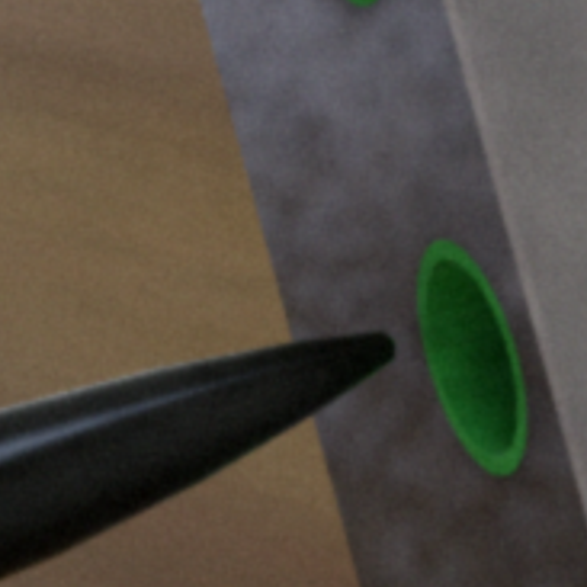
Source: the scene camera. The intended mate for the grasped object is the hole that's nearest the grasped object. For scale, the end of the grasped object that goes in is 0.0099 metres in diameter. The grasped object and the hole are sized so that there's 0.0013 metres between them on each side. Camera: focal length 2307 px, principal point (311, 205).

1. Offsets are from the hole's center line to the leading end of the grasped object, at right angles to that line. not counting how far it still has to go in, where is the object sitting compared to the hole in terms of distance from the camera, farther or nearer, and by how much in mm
farther, 4.6 mm
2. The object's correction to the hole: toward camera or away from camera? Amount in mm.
Toward camera, 4.6 mm.
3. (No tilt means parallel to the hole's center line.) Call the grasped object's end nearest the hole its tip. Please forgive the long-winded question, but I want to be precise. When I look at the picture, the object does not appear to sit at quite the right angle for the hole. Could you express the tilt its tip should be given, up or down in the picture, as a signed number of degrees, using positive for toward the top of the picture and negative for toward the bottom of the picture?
-5°
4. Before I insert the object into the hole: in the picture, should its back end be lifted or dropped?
Lifted
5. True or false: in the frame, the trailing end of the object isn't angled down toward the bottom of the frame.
False
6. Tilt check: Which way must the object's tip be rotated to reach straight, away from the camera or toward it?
The tip must be rotated 3° away from the camera.
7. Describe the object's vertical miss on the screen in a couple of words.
Too far up
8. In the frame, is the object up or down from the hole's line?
It's up from the line in the frame.
